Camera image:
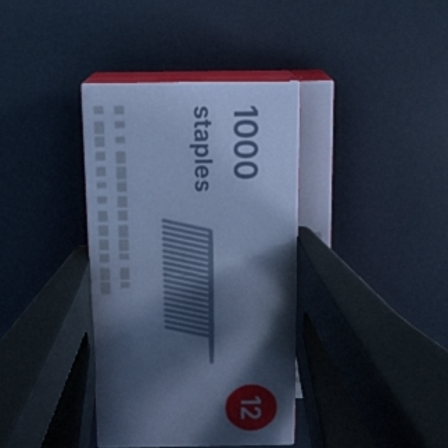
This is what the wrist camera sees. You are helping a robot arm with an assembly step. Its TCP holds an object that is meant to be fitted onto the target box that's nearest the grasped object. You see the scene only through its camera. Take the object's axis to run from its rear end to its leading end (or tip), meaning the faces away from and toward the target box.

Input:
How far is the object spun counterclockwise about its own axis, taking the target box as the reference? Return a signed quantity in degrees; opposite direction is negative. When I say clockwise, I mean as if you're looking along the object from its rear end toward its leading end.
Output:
-1

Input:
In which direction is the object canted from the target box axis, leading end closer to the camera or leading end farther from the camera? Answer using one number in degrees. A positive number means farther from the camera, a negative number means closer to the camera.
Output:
1

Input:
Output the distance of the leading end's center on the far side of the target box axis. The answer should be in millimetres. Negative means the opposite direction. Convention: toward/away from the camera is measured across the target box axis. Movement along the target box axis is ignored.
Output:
-2.5

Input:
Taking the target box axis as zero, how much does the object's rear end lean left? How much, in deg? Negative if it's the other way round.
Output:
-1
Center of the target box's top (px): (239, 250)
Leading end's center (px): (193, 244)
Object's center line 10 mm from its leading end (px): (193, 267)
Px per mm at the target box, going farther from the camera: 4.7
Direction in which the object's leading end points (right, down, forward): [-0.01, -0.17, 0.99]
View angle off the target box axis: 25 deg
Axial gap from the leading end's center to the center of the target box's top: 2.4 mm
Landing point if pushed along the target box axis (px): (194, 239)
